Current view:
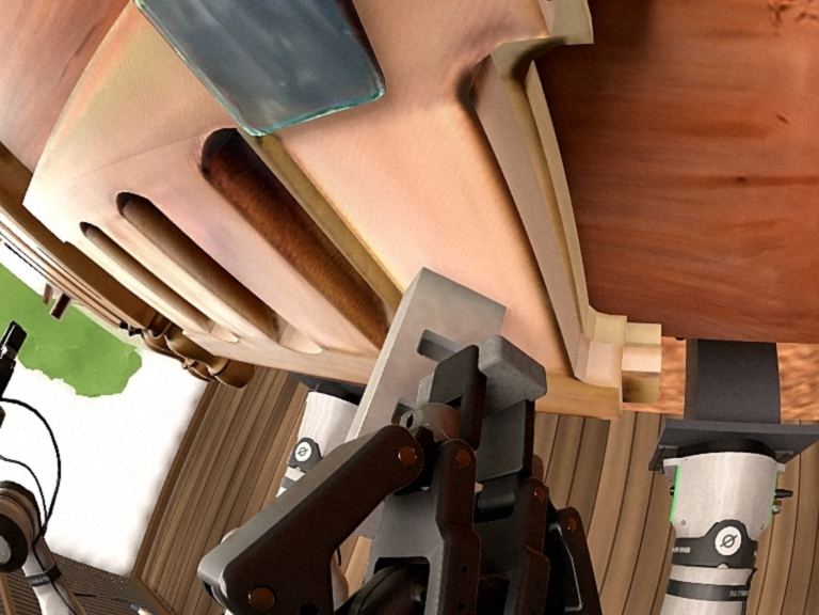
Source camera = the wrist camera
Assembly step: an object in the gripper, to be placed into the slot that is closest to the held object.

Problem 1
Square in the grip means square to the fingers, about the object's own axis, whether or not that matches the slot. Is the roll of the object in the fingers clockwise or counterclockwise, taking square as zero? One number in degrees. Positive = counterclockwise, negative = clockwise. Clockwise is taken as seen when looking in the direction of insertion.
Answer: 1
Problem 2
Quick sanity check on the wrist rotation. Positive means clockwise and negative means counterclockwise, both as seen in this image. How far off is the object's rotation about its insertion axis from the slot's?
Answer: -2°
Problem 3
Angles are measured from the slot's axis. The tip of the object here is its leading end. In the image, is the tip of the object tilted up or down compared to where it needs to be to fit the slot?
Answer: down
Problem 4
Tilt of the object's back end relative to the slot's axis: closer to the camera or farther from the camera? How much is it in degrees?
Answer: Farther, 25°
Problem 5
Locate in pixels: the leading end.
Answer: (442, 408)
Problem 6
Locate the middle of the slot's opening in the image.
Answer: (424, 421)
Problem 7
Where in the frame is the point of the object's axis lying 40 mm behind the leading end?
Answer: (520, 365)
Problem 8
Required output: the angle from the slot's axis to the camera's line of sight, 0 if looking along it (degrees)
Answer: 20°
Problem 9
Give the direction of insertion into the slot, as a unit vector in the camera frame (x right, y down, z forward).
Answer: [-0.29, 0.37, 0.88]
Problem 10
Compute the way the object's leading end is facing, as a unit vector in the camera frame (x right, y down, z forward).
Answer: [-0.61, 0.50, 0.61]
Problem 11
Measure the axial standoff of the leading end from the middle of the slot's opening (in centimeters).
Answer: 2.58 cm
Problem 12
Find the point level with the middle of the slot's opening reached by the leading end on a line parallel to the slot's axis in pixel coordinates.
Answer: (421, 416)
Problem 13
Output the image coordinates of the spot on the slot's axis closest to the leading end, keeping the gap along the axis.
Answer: (445, 414)
